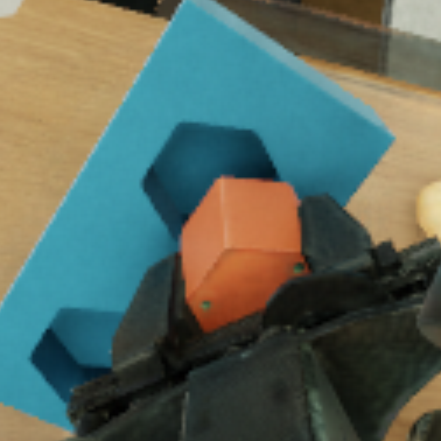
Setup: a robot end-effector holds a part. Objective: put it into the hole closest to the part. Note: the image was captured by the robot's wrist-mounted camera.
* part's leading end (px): x=250, y=232
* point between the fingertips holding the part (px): x=254, y=257
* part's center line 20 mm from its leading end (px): x=256, y=267
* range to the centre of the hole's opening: 20.9 cm

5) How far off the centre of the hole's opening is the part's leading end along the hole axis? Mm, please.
Can't tell exactly at this size: about 0 to 16 mm. A closer look would help.
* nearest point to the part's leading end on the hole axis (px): x=215, y=192
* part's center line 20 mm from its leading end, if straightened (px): x=252, y=262
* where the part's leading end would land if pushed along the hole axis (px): x=249, y=225

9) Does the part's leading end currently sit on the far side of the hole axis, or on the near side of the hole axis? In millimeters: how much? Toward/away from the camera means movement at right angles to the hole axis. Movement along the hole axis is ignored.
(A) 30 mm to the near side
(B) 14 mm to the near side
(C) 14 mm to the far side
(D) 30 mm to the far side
C

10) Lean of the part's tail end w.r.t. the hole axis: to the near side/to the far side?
far side

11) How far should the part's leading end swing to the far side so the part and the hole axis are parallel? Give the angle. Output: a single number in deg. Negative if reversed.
5.9

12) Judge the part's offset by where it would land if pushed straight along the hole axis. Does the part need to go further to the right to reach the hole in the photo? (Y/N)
N

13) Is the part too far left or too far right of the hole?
right
